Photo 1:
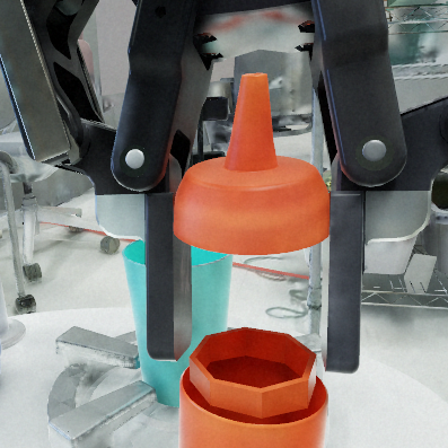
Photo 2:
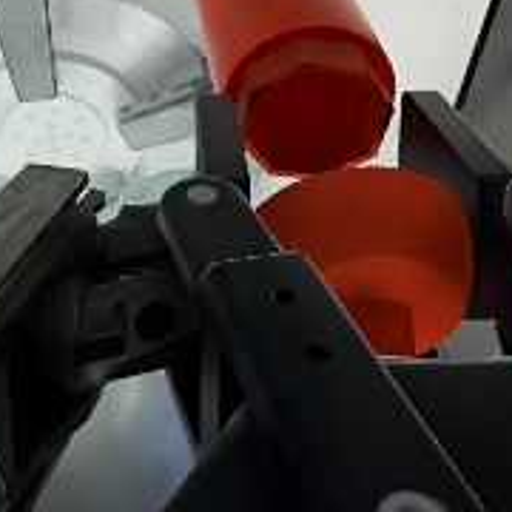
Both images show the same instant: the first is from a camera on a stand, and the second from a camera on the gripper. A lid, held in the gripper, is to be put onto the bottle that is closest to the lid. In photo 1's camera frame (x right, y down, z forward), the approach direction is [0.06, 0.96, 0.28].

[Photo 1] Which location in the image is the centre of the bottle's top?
[252, 355]
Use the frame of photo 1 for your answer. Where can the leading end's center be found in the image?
[249, 224]
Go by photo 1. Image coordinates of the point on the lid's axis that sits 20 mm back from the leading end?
[248, 136]
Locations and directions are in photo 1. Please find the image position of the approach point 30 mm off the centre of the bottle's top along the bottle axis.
[251, 233]
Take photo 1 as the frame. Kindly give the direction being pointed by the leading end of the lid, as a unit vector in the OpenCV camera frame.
[0.09, 0.92, 0.38]
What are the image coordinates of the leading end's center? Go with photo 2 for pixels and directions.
[349, 241]
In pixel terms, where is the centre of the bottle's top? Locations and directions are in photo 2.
[315, 124]
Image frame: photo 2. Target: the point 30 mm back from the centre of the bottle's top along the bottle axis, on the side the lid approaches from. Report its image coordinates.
[350, 251]
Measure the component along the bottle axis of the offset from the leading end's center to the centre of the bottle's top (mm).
31
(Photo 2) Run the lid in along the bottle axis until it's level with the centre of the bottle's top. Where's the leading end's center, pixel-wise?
[312, 110]
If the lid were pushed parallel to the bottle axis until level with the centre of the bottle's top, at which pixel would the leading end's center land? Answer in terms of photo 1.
[250, 348]
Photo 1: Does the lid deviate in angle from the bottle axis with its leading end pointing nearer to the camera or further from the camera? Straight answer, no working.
further
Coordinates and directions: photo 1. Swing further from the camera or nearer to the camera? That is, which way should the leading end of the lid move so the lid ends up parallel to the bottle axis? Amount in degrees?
6 degrees nearer
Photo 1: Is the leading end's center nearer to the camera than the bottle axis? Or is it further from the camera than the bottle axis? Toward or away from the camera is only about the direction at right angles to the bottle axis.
further
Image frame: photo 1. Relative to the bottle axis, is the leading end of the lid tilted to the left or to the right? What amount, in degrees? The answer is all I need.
1 degree right
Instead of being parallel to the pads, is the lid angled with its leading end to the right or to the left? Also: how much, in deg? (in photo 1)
0 degrees
